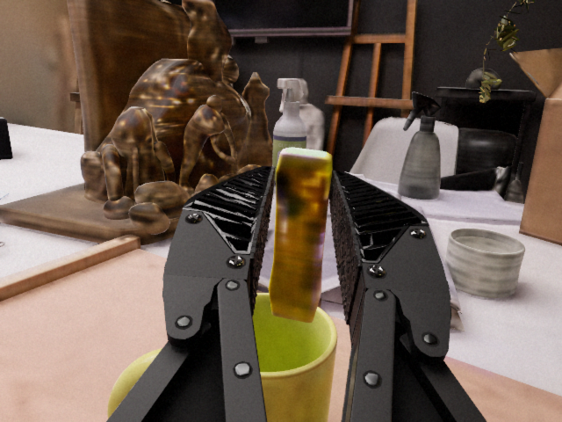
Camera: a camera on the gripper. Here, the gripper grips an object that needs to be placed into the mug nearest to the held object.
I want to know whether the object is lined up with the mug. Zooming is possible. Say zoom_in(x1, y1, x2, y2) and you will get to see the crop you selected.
zoom_in(130, 100, 450, 420)
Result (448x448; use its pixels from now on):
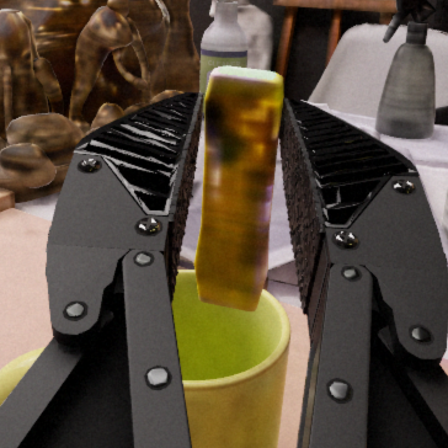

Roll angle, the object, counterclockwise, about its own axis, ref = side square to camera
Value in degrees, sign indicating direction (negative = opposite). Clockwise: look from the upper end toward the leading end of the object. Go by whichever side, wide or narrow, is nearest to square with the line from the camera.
-8.7

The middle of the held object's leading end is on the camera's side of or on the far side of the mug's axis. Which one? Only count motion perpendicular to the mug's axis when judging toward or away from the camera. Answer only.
Camera's side

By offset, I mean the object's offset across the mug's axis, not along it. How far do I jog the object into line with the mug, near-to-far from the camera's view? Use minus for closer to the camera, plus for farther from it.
+8.7 mm

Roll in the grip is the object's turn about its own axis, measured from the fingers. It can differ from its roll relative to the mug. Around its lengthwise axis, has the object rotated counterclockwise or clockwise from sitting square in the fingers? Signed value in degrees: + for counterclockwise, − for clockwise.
-11.0

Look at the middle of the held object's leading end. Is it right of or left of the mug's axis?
Right

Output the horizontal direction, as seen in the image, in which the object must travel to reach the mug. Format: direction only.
left

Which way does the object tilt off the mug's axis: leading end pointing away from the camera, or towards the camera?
Away

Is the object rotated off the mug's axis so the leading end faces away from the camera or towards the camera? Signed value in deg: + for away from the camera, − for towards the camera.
+12.4
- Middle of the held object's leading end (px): [228, 301]
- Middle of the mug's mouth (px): [192, 317]
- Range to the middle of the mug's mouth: 24.0 cm

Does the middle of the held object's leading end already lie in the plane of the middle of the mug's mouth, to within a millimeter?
No
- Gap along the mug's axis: 13.7 mm
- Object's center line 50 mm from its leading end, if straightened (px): [235, 176]
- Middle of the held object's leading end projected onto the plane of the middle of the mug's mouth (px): [226, 332]
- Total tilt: 12.4°
